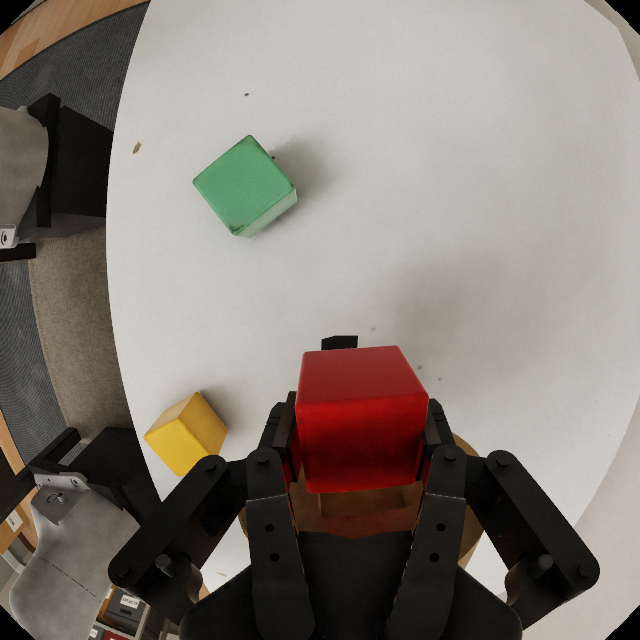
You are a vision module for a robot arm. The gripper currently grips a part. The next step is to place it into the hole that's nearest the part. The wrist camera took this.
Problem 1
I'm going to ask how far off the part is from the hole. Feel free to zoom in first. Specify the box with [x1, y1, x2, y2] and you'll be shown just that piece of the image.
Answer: [300, 350, 530, 580]
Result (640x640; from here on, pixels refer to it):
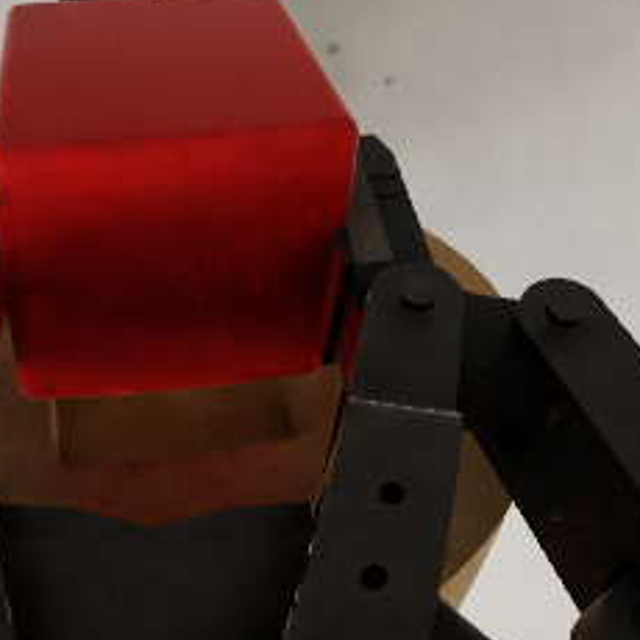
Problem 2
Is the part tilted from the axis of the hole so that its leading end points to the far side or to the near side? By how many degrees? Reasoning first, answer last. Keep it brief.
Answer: Leading end at (160,294)
30 mm back along its center line: (159,154)
If it were straight, that would be at (157,147)
The difference has a component of 6.9 px to the near side
At about 3.2 px/mm, that's 6.9 / 3.2 = 2.2 mm
Its back end leans asin(2.2 / 30) = 4° that way, so its leading end points to the far side
Answer: 4 degrees to the far side
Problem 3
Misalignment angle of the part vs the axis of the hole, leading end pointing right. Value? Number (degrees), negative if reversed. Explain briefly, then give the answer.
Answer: Leading end at (160,294)
30 mm back along its center line: (159,154)
If it were straight, that would be at (157,147)
The difference has a component of 2.5 px right
At about 6.47 px/mm, that's 2.5 / 6.47 = 0.4 mm
Its back end leans asin(0.4 / 30) = 1° that way, so its leading end points left
Answer: -1
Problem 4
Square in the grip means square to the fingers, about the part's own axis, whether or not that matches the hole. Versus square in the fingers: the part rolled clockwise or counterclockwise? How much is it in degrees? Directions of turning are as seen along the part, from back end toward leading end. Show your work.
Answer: Across its leading end, its midline runs from (26,302) to (291,280)
Square in the fingers, that would run from (27,293) to (293,288)
So it's rolled about 5° counterclockwise
Answer: 5 degrees counterclockwise
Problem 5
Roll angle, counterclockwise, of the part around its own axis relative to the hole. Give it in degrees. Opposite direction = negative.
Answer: -3
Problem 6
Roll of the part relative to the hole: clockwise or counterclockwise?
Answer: Clockwise
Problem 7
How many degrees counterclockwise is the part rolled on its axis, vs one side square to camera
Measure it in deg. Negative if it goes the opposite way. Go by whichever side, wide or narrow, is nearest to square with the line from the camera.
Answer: 6
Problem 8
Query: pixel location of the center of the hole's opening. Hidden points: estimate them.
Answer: (181,353)
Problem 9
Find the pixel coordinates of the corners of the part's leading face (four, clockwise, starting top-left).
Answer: (30,220), (264,202), (323,377), (21,404)
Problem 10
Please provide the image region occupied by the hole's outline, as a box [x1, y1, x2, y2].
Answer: [43, 259, 349, 469]
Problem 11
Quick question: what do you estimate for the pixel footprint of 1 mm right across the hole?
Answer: 5.5
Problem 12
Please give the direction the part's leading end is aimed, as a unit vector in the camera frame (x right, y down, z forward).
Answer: [0.07, 0.95, 0.30]
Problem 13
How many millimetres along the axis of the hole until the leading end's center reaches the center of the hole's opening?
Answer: 15.2 mm
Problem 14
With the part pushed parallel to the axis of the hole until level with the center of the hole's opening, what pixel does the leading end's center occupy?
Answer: (161,355)
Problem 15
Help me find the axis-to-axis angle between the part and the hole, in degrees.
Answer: 4
